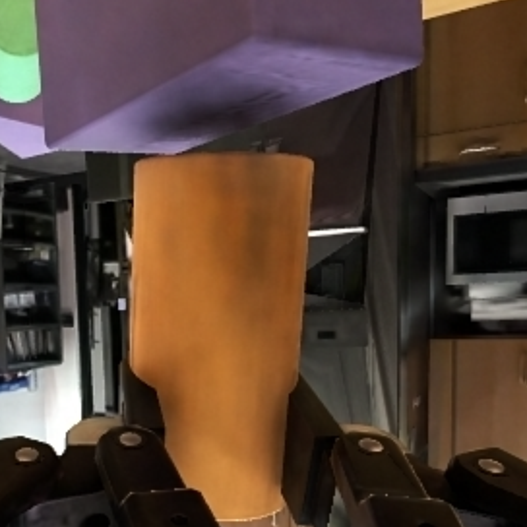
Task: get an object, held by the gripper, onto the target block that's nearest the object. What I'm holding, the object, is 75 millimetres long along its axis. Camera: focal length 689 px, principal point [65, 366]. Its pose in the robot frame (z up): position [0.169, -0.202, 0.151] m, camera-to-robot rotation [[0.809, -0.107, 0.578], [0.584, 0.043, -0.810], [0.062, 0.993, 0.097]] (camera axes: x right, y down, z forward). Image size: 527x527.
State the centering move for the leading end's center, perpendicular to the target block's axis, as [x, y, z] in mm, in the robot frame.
[-6.1, 0.5, 0.0]

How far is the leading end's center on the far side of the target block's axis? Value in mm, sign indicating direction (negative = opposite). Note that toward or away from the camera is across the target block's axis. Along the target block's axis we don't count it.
5

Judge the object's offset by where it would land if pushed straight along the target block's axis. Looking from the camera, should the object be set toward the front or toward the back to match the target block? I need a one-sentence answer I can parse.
It should be set toward the front.

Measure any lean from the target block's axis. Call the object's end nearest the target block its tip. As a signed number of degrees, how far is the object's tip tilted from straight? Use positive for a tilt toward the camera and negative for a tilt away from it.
+4°

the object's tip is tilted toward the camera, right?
yes

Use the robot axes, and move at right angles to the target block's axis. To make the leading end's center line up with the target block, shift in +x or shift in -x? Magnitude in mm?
-x, 6 mm

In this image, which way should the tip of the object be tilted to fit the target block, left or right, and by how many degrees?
Left, 5 degrees

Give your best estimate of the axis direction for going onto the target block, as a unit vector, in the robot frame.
[0.00, 0.00, -1.00]
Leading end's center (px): [221, 162]
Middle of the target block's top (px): [202, 115]
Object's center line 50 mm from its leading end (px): [210, 385]
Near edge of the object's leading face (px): [222, 151]
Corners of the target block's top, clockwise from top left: [43, 151], [255, 40], [427, 65], [173, 156]
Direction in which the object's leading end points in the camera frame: [0.01, -0.98, -0.18]
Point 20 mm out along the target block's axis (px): [206, 211]
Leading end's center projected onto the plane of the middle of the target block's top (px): [220, 119]
